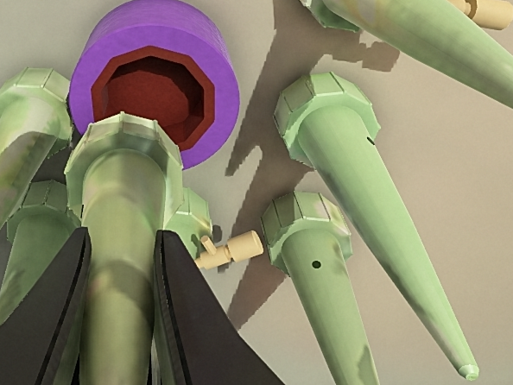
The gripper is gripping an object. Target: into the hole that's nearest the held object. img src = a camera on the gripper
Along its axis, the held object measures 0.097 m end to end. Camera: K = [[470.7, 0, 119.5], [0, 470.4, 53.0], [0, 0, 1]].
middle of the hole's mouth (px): (152, 104)
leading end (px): (125, 164)
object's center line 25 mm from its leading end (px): (123, 205)
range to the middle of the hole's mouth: 14.9 cm
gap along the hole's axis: 16.6 mm
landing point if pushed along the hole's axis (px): (130, 133)
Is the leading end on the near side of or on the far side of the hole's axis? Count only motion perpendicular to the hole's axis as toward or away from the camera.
far side
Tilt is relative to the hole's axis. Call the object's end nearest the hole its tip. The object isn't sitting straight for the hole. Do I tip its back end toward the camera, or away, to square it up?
Away
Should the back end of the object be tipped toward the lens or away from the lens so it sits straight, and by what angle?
Away from the lens, 13.7°
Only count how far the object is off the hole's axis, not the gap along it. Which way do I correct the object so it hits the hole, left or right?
right
